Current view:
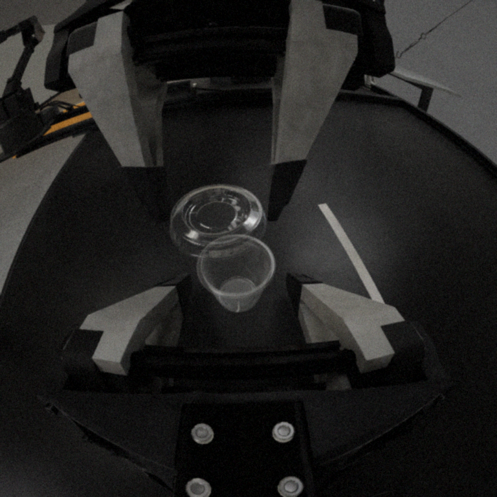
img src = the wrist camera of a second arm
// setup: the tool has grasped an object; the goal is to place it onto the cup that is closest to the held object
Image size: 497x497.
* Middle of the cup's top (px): (235, 262)
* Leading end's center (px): (217, 221)
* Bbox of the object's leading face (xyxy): [169, 191, 266, 261]
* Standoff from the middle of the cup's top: 26.8 mm
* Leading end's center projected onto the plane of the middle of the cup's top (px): (222, 256)
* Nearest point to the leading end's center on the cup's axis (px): (233, 228)
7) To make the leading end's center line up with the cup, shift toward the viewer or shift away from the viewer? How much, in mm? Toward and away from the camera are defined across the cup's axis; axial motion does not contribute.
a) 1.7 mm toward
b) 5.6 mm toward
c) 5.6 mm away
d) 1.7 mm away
b
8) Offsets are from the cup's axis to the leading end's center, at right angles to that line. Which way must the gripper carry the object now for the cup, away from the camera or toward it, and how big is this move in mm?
Toward the camera, 5.6 mm.
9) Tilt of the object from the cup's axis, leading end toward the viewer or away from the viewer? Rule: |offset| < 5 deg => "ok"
ok
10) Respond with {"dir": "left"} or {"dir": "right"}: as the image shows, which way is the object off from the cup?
{"dir": "left"}
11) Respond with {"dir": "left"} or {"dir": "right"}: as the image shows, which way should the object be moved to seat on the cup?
{"dir": "right"}
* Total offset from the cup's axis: 9.0 mm
